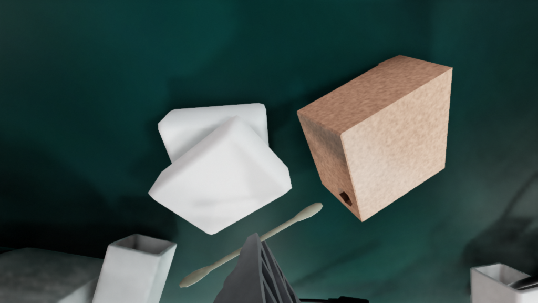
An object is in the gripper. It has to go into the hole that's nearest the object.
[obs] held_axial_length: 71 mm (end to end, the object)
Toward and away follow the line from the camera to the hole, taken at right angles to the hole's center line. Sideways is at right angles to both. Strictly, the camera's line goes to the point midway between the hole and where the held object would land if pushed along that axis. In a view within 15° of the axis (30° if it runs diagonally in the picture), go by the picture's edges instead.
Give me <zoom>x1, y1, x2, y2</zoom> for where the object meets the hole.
<zoom>270, 140, 380, 250</zoom>
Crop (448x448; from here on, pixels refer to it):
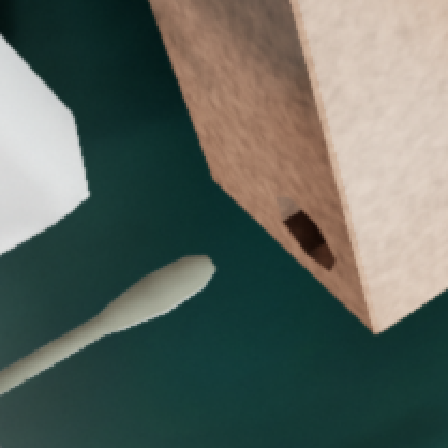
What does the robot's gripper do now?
Tilt the object's rear end 2° down in the image, pivoting on its leading end. Shift the object 2.6 mm down in the image and 2.6 mm farther from the camera. Then slide it straight in.
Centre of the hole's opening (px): (304, 232)
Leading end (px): (210, 262)
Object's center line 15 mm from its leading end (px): (95, 328)
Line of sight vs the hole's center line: 73°
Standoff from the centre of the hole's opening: 11.7 mm
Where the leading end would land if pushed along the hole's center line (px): (295, 208)
